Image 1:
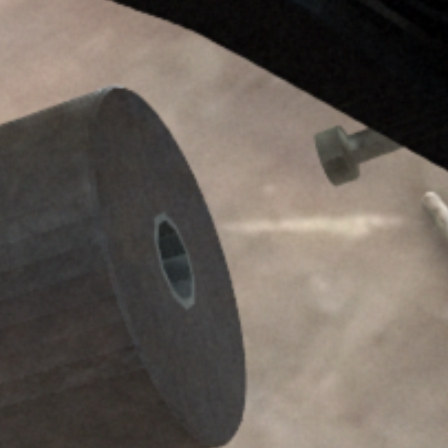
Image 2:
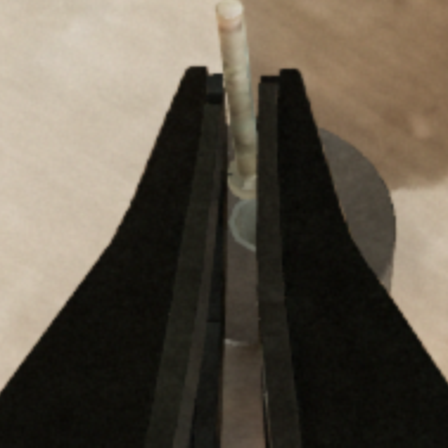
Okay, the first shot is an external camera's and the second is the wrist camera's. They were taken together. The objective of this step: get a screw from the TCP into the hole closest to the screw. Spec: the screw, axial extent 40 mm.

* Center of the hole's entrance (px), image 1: (175, 260)
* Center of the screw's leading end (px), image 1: (324, 160)
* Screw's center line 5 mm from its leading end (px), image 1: (367, 144)
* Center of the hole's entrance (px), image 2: (265, 221)
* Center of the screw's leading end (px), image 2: (250, 182)
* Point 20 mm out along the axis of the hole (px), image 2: (260, 151)
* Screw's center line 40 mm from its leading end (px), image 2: (228, 8)
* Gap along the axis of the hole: 21.0 mm
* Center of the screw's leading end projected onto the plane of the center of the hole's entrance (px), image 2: (255, 255)
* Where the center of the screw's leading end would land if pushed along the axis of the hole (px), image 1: (152, 214)

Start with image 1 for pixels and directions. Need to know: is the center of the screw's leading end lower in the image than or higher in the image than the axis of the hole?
Higher

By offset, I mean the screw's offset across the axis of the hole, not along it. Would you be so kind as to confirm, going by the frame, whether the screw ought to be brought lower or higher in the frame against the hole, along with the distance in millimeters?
Lower, 5.9 mm

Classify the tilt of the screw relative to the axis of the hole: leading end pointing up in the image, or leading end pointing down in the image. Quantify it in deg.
Down, 3 degrees

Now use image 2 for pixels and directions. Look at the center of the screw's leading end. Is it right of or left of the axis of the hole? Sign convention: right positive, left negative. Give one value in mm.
-1.9

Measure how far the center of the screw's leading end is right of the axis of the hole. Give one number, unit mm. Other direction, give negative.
-1.9

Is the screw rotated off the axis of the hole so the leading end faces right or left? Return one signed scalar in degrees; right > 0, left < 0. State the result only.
1

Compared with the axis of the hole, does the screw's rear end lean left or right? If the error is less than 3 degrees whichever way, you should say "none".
none
